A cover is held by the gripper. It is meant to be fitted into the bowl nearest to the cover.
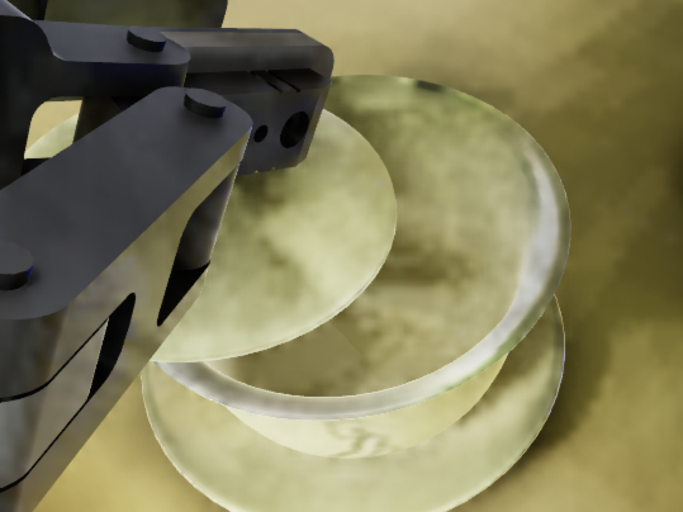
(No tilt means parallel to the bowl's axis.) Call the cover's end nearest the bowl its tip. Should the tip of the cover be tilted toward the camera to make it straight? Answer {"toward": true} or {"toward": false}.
{"toward": false}

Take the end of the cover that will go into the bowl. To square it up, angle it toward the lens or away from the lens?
Away from the lens

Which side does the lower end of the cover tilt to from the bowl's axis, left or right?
left

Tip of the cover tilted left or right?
Left
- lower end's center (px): [199, 207]
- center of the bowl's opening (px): [336, 220]
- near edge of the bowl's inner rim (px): [389, 393]
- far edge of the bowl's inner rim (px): [295, 88]
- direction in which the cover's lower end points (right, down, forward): [-0.06, 0.69, 0.72]
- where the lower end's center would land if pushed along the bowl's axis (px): [209, 239]
